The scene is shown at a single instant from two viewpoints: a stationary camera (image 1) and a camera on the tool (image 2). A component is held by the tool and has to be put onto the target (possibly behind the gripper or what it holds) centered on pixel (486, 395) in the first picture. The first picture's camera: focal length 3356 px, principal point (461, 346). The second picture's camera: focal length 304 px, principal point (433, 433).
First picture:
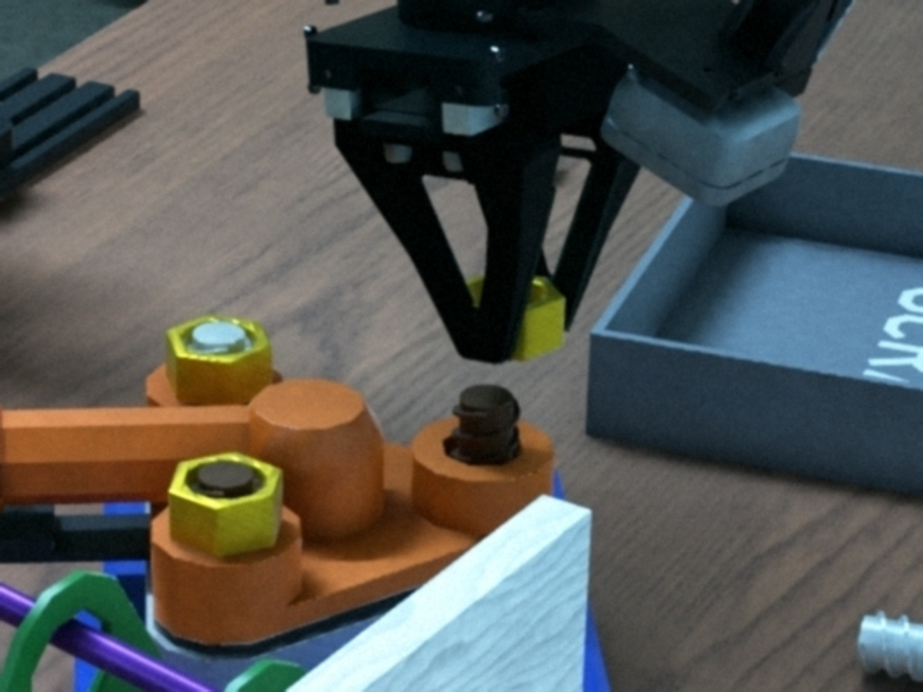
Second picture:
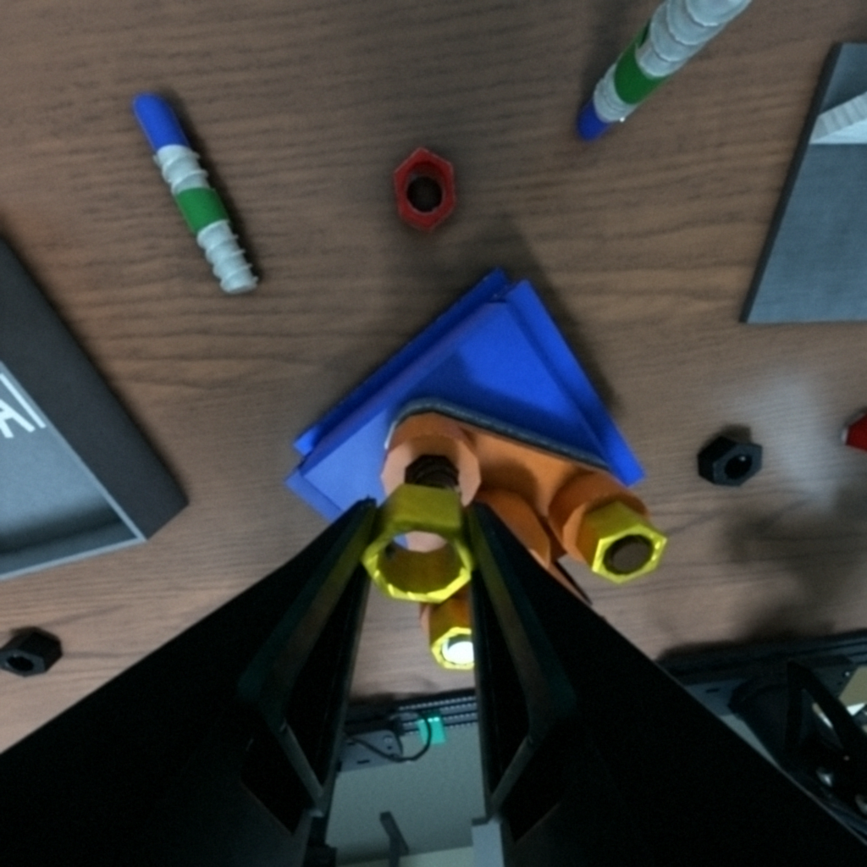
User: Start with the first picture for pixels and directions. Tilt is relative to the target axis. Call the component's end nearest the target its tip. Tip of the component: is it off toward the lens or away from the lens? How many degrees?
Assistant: Toward the lens, 5°
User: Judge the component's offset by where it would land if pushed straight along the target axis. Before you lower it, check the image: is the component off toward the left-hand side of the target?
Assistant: No
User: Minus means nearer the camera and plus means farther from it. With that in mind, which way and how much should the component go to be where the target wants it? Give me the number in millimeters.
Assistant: -3.3 mm
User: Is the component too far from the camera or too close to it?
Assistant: Too far from the camera, by 3.3 mm.
